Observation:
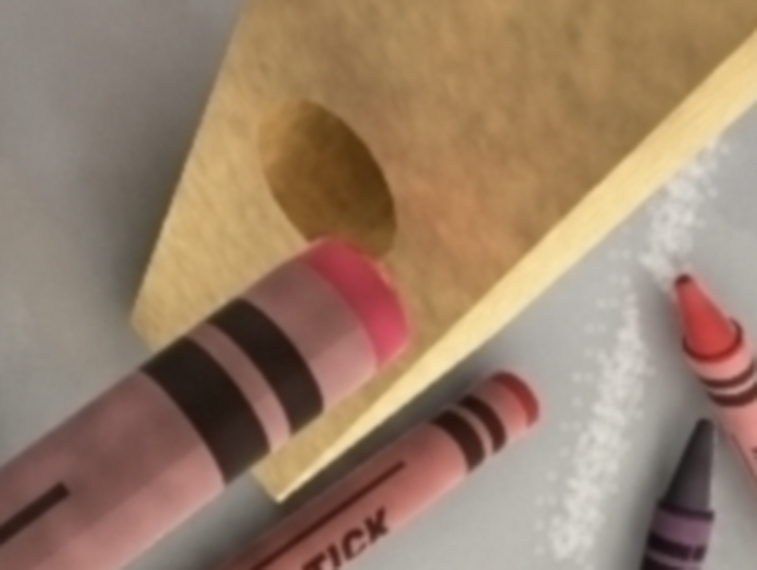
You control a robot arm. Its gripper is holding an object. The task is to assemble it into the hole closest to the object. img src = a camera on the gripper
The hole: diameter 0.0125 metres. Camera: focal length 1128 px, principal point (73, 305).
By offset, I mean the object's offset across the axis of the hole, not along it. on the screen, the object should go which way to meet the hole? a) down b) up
b
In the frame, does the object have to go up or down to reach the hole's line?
It has to go up in the frame.
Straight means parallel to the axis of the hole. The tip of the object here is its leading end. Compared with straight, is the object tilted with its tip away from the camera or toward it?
It's tilted with its tip toward the camera.
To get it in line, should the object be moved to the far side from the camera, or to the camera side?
To the far side from the camera, 6.8 mm.
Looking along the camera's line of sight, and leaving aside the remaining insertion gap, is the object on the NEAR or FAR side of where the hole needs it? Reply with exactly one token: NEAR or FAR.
NEAR
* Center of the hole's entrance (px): (323, 184)
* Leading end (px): (365, 290)
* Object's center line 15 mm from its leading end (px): (161, 441)
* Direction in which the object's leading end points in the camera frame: [0.81, -0.56, 0.18]
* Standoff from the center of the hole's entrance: 6.2 mm
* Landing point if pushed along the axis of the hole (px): (439, 237)
